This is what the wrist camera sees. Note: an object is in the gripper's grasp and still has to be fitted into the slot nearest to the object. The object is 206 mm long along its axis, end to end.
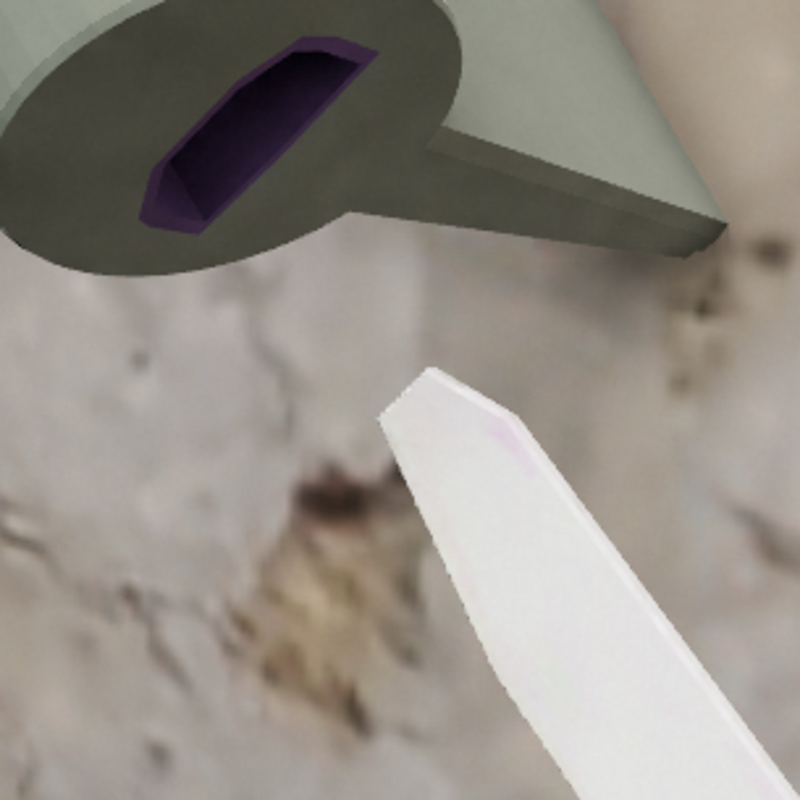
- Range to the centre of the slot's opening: 13.2 cm
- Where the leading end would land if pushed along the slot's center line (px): (295, 202)
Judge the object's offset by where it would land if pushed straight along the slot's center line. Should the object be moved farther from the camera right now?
No
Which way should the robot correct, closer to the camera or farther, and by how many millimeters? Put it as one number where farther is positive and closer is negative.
-11.8 mm
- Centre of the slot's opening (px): (243, 136)
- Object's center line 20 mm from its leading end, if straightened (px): (529, 601)
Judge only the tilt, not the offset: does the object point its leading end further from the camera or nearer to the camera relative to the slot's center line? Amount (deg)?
1 degree nearer
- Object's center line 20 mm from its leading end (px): (545, 593)
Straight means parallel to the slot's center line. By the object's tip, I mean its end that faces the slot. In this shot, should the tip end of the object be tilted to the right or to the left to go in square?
It should be tilted to the right.
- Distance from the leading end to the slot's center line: 11.8 mm
